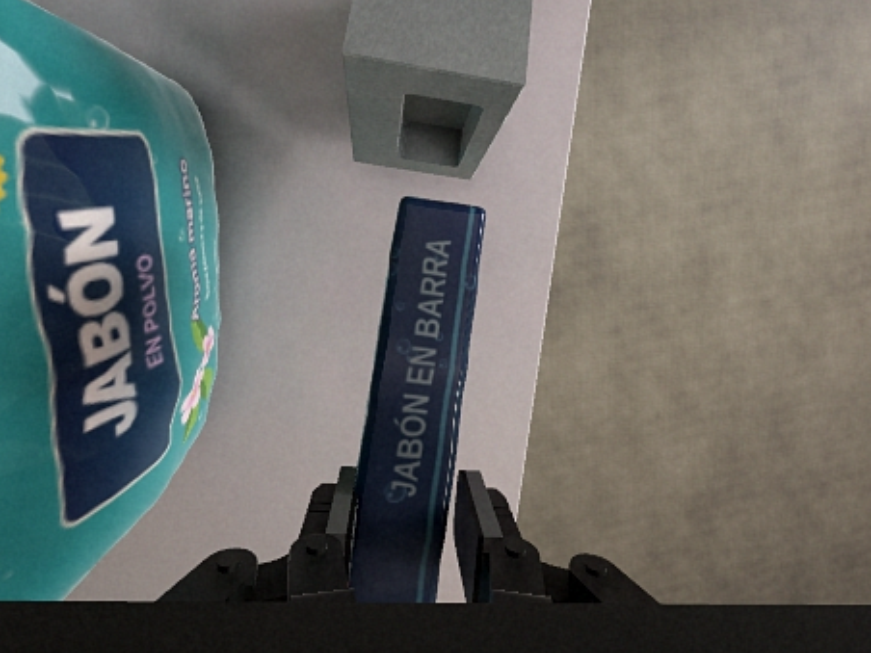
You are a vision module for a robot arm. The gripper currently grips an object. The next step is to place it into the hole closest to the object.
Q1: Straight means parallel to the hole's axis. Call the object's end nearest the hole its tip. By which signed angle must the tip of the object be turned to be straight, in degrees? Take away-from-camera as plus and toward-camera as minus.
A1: +9°

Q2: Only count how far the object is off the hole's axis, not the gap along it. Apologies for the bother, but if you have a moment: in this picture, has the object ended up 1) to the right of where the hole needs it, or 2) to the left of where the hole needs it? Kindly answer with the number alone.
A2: 1

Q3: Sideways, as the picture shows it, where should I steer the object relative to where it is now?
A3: Further left

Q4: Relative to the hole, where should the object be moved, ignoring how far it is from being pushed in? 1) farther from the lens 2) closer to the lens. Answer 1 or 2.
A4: 1

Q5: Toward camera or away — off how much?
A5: 18 mm toward the camera.

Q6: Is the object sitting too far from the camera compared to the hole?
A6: No
